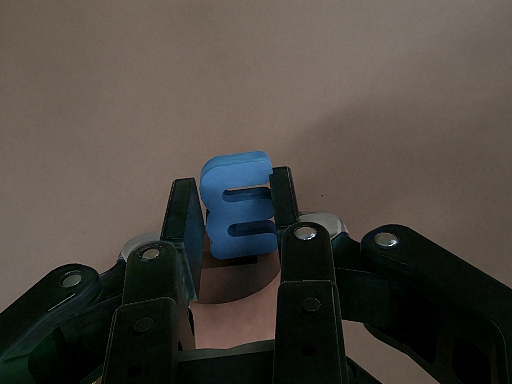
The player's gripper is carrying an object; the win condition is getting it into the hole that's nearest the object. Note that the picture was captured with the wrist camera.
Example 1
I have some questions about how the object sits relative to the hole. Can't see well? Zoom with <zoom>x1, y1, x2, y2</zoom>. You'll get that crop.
<zoom>140, 90, 380, 330</zoom>
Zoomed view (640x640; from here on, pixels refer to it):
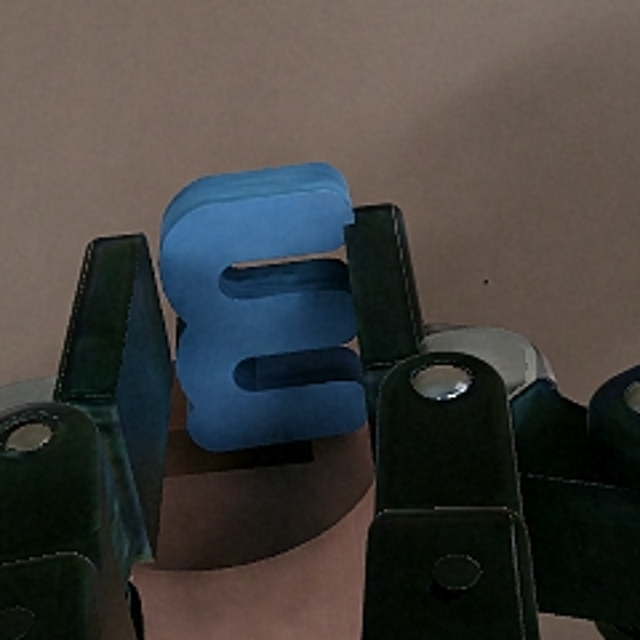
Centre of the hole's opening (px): x=214, y=448
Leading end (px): x=280, y=426
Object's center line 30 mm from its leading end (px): x=255, y=231
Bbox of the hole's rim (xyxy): [114, 416, 313, 482]
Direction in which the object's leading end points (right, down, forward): [0.09, 0.86, 0.51]
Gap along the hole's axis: 0.7 mm
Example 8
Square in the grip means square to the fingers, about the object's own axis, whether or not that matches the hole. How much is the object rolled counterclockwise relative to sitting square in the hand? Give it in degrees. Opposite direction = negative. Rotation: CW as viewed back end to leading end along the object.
1
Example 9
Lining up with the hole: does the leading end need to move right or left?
Left
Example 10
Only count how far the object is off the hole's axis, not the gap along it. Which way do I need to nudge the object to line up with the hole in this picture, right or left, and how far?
Left, 9.1 mm
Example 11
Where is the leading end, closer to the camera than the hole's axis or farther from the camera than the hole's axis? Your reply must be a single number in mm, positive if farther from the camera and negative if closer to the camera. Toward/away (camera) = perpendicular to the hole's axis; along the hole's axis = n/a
1.5
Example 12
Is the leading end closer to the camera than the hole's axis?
No
